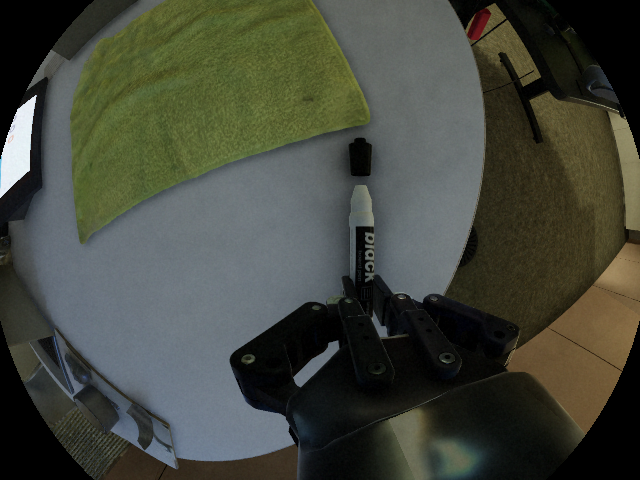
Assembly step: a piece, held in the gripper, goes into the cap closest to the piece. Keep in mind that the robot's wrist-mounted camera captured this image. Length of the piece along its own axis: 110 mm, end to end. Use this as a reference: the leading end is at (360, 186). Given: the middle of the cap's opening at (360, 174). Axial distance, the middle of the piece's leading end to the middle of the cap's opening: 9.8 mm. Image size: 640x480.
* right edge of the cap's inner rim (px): (370, 174)
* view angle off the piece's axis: 78°
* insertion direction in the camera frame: [0.01, -0.99, -0.11]
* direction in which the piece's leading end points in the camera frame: [-0.01, -1.00, -0.02]
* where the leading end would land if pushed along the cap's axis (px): (360, 172)
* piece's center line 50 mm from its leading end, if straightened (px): (359, 256)
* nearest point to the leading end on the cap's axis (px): (360, 187)
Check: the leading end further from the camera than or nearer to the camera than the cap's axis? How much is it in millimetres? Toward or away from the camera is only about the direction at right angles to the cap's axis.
Can't tell exactly from this view: somewhere between 13.0 mm nearer and 5.0 mm further. I'd look again from closer, or from another side.
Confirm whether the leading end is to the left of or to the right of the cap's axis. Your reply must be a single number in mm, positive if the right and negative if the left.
0.1
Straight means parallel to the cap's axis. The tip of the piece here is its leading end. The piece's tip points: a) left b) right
a
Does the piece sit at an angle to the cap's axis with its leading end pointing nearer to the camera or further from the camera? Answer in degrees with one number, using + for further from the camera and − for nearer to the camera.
5
